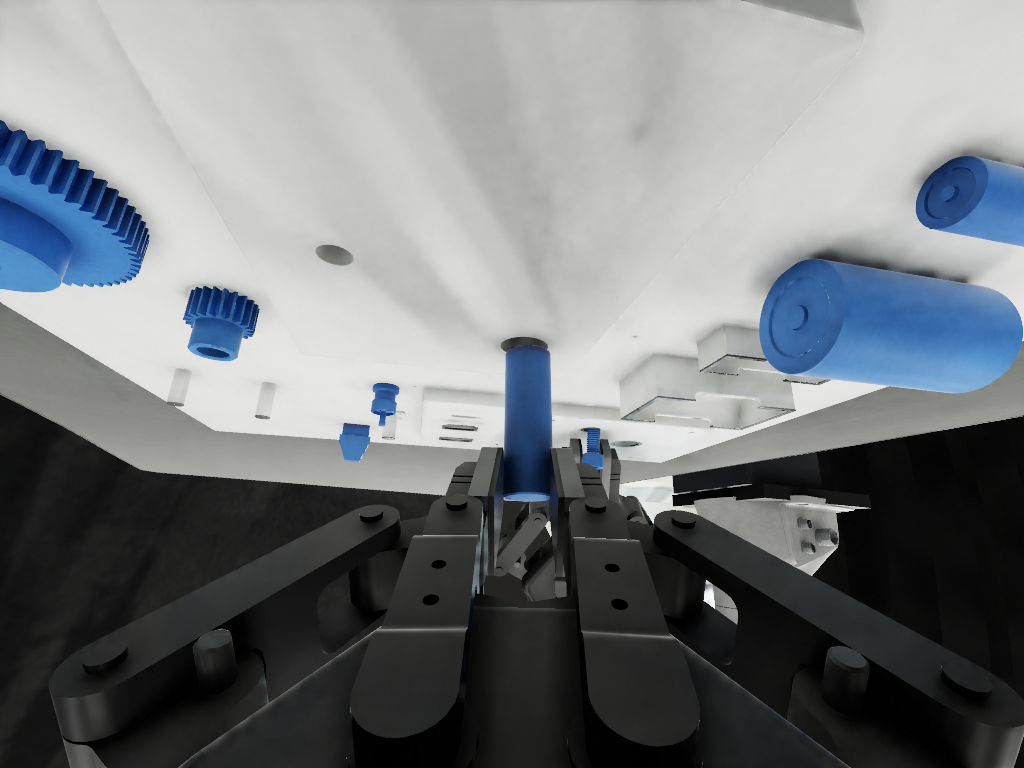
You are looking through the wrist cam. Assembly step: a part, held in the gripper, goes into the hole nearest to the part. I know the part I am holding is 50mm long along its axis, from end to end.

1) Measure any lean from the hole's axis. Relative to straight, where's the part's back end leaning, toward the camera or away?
It's leaning toward the camera.

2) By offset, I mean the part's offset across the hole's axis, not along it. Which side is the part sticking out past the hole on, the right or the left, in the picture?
right

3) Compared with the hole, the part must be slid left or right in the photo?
Left
